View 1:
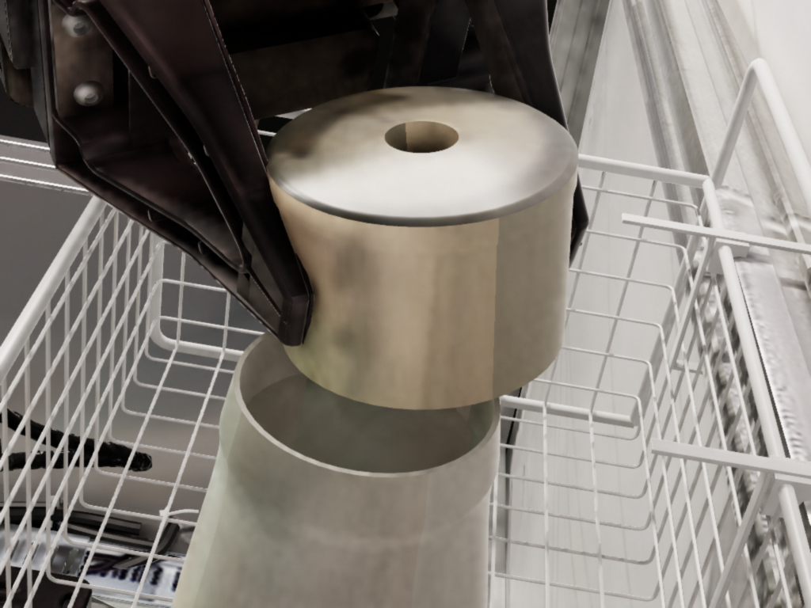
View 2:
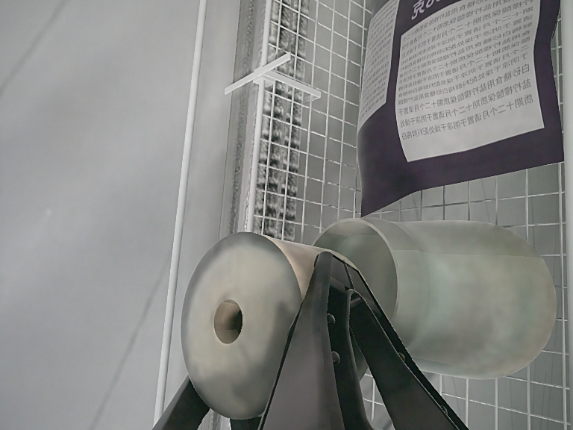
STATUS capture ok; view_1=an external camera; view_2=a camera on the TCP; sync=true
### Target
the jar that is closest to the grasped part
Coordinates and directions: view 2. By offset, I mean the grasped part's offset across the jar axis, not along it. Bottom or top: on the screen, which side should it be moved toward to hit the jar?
top

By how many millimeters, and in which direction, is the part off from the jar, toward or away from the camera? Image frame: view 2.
8 mm away from the camera

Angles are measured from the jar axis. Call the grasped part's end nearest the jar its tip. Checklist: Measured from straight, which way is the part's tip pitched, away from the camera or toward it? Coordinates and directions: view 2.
The tip is pitched 10° away from the camera.

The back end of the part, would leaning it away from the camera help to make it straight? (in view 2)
Yes

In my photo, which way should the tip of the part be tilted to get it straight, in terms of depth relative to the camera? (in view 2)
Toward the camera
